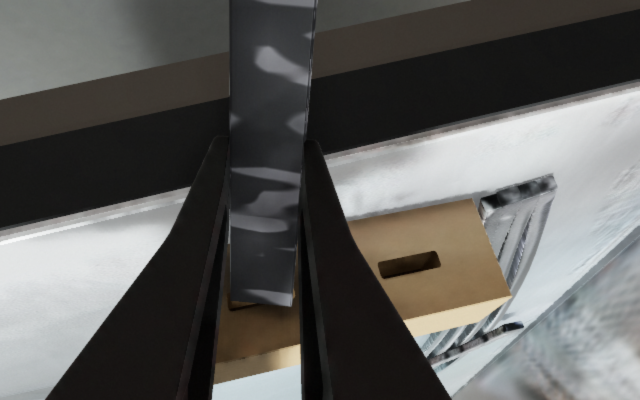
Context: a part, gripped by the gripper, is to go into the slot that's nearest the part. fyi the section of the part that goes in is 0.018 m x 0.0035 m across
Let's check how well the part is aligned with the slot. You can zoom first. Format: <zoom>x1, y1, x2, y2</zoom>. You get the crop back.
<zoom>130, 100, 380, 350</zoom>
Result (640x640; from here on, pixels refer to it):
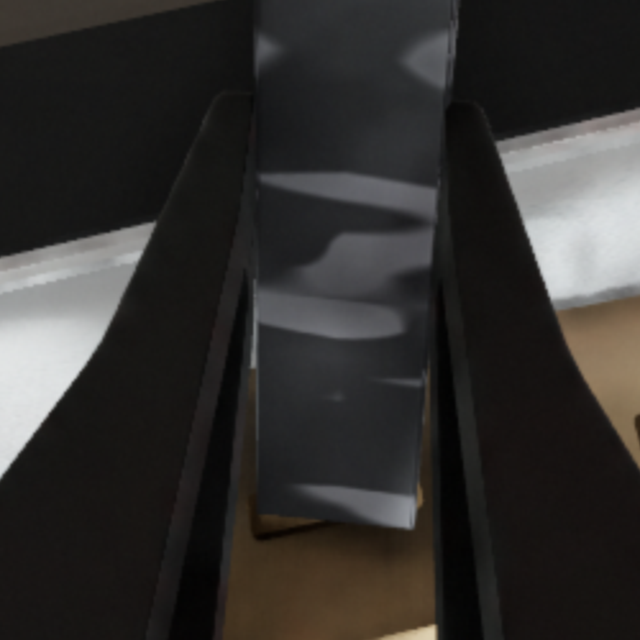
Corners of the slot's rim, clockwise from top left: [244, 495], [414, 460], [425, 506], [253, 543]
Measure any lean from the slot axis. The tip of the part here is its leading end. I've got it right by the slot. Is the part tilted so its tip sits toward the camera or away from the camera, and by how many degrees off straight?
Tip toward the camera, 23°
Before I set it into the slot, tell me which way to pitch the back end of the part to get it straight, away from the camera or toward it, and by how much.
Toward the camera by 23°
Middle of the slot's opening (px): [335, 500]
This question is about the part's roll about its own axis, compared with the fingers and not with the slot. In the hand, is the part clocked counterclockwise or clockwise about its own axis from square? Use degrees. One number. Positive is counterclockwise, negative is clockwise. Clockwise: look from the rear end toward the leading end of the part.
-6
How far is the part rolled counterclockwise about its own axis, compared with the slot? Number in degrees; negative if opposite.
-20
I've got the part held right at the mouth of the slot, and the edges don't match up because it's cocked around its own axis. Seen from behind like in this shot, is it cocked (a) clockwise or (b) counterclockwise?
a
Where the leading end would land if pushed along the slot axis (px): [336, 521]
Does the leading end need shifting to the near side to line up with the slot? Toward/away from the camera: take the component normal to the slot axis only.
No
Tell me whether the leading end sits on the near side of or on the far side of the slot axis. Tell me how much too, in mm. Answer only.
3 mm to the near side
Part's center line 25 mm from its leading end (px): [343, 353]
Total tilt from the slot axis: 23 deg
